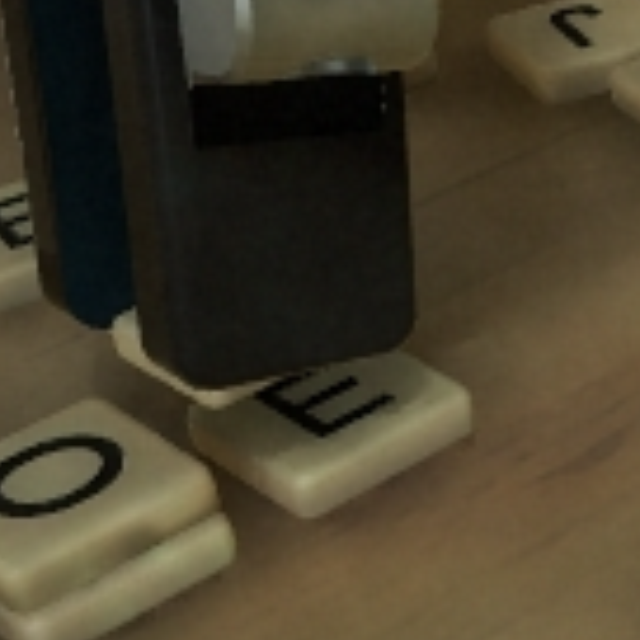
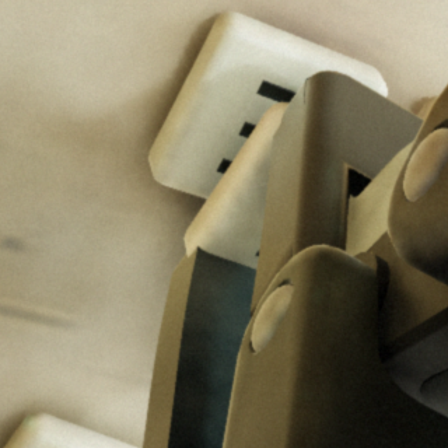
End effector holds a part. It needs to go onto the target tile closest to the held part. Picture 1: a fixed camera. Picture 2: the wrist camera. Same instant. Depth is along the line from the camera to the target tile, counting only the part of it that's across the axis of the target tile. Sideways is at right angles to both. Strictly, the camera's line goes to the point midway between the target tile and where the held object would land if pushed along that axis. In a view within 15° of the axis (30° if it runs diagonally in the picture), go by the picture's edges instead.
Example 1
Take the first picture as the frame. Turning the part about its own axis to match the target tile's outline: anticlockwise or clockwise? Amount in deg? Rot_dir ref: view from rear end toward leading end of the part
3° anticlockwise
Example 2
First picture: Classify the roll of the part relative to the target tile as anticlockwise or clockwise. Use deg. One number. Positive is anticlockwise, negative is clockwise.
-3
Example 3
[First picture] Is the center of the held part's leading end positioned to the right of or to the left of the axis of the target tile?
Left
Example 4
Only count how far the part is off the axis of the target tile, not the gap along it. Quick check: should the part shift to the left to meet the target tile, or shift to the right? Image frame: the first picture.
It should shift to the right.
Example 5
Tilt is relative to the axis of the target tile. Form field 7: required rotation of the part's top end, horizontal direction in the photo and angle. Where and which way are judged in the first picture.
Right, 4°
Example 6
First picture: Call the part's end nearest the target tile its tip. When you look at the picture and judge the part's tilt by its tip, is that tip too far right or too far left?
The tip is too far right.
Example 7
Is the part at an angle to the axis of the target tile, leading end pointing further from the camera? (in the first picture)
No
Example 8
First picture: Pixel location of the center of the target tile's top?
[326, 396]
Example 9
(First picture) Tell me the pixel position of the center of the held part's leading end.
[261, 334]
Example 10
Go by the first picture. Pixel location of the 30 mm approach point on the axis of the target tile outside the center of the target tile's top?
[247, 95]
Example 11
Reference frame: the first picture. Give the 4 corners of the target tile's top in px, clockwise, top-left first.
[175, 406], [354, 317], [477, 387], [295, 484]
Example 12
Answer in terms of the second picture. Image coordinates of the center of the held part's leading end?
[308, 201]
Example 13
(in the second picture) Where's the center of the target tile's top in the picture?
[273, 136]
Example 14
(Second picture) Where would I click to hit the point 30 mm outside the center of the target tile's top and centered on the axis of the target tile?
[342, 305]
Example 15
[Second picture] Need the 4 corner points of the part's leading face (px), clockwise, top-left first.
[275, 95], [437, 161], [337, 294], [177, 241]
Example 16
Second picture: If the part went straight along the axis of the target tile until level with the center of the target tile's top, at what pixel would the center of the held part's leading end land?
[292, 163]
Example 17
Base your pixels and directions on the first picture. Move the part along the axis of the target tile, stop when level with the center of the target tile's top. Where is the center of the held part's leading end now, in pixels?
[280, 405]
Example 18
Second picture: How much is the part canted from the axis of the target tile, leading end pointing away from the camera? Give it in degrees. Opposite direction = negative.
-6
